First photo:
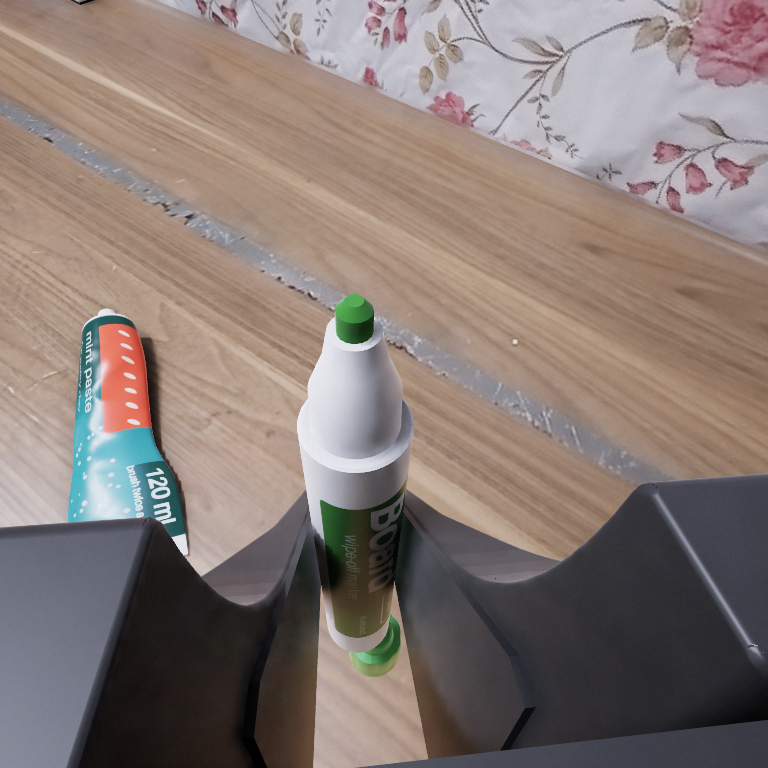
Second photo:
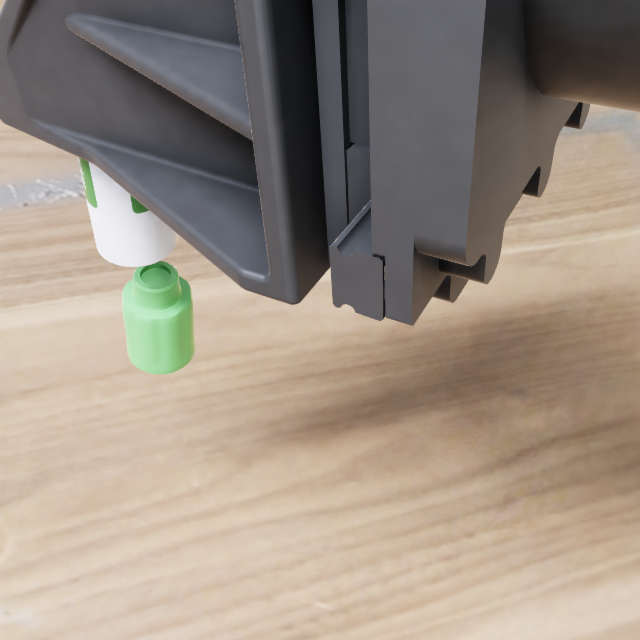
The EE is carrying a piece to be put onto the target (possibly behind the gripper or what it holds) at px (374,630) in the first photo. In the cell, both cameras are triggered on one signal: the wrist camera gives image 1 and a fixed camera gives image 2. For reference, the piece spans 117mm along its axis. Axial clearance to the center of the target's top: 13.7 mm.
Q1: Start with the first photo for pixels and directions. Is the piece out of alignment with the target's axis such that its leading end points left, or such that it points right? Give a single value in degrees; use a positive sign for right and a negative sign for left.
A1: -1
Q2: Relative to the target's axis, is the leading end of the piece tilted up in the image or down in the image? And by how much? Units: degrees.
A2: Down, 5°
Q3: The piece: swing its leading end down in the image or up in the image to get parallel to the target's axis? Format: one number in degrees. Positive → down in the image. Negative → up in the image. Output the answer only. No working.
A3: -5
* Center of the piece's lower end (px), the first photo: x=358, y=620
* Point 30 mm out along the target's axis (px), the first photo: x=375, y=603
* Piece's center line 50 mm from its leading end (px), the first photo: x=357, y=543
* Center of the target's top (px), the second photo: x=155, y=274
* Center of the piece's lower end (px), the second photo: x=137, y=242
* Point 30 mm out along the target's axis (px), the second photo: x=146, y=171
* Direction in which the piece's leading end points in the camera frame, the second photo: [-0.04, 0.70, 0.71]
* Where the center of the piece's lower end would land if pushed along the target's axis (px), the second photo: x=142, y=286
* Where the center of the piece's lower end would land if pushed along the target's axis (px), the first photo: x=359, y=631
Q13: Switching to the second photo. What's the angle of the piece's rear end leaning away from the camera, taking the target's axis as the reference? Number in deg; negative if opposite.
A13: 4
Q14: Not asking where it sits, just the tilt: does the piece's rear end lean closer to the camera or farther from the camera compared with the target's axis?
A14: Farther
